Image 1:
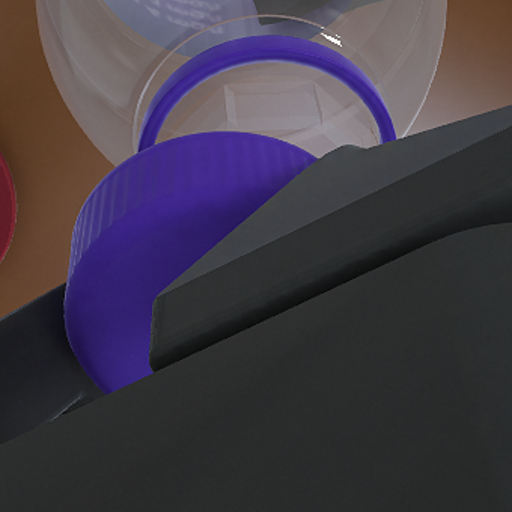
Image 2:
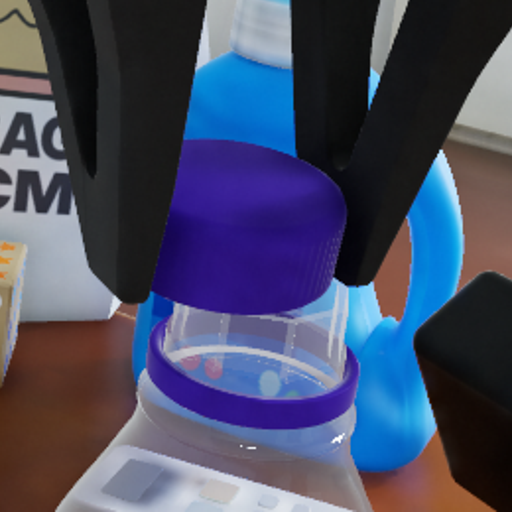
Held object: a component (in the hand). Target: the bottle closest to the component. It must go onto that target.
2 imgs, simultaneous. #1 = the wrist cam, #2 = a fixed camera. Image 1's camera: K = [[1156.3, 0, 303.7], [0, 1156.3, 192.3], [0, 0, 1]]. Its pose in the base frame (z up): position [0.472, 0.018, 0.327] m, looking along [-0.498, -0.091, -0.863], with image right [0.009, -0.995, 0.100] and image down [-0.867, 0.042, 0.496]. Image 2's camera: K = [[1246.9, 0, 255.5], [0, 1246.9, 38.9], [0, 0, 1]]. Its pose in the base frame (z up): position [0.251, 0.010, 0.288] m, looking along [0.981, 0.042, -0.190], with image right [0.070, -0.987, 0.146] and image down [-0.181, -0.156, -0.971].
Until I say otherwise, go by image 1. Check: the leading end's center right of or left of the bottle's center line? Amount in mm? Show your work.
Leading end at (219, 251), bottle at (275, 215)
Gap along the axis ≈ 3.4 mm
Pushed straight on, it lands at (218, 234)
Its miss has a component of 59.0 px left
Scale that way ≈ 9.64 px/mm
Offset = 59.0 / 9.64 = 6.1 mm
Answer: Left, 6.1 mm
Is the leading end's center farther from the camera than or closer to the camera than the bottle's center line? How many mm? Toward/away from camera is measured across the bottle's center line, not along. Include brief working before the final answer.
Image 1: leading end at (219, 251), bottle at (275, 215)
Image 2: leading end at (223, 257), bottle at (264, 283)
Let g be the gap along the axis, d the offset away from image 1's camera, and s the offset to the right in image 1
s ≈ -6.1 mm
In image 1 it looks 2.8 mm out along the axis: 0.52 g + 0.85 d + 0.04 s = 2.8
In image 2 it looks 2.4 mm out along the axis: 0.93 g - 0.37 d + 0.03 s = 2.4
Solving: g = 3.4 mm, d = 1.5 mm
Answer: Farther, 1.5 mm
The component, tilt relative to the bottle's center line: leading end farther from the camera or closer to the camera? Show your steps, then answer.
If it were straight, the component would be seen about 33° from end-on
It's seen about 39° from end-on
Its back end leans 39 - 33 = 6° farther from the camera, so its leading end points closer to the camera
Answer: Closer
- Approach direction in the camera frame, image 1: [-0.10, -0.50, 0.86]
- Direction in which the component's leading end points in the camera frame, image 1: [-0.12, -0.59, 0.80]
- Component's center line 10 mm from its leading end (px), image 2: (234, 189)
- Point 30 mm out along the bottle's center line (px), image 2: (298, 68)
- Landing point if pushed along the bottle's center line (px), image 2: (219, 281)
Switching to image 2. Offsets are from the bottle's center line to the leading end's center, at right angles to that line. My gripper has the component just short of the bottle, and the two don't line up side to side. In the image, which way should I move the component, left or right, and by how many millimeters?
Right, 6.0 mm
